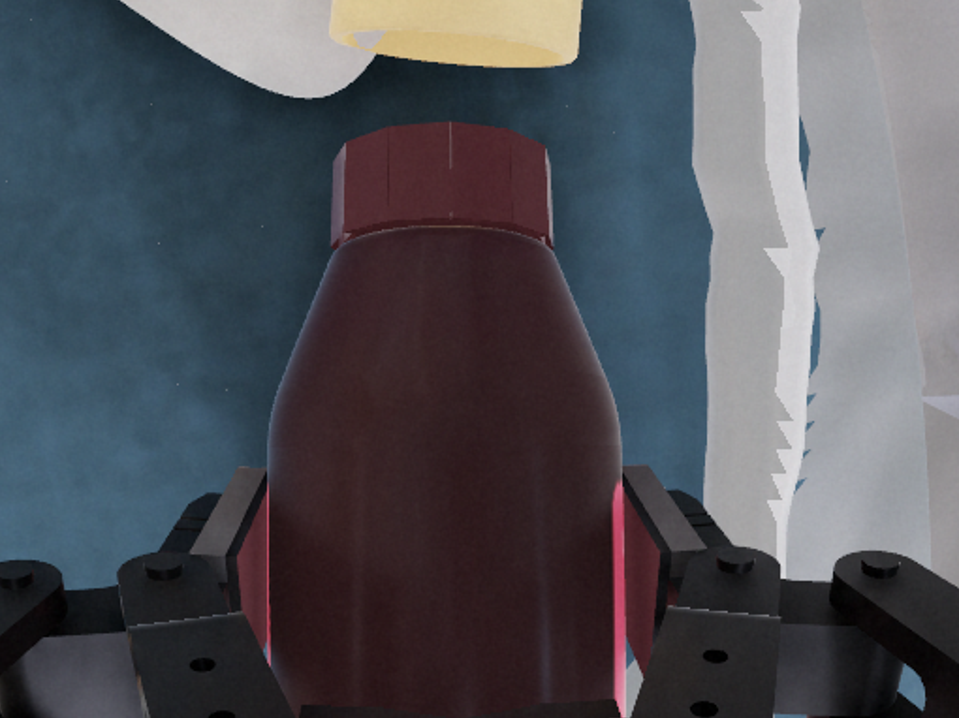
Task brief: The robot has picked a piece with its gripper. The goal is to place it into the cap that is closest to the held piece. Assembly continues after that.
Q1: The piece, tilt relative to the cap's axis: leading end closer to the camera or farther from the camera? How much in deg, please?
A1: 20° farther
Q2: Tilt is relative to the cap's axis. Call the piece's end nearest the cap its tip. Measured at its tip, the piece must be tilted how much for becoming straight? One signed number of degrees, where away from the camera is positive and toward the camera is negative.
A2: -20°
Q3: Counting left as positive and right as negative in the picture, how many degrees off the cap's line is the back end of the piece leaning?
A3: -5°
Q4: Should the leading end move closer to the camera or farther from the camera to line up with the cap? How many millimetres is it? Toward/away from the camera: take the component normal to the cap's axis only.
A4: Can't tell exactly from this view: probably between 9.0 mm closer and 2.0 mm farther. I'd look again from closer, or from another side.
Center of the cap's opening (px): (452, 49)
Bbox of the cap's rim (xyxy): [343, 30, 564, 66]
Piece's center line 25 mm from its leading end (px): (443, 307)
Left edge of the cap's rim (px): (341, 40)
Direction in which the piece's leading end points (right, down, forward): [-0.01, -0.96, 0.29]
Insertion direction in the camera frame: [0.09, -0.99, -0.04]
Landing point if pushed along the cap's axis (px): (453, 49)
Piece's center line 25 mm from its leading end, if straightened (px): (429, 307)
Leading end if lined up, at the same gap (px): (442, 163)
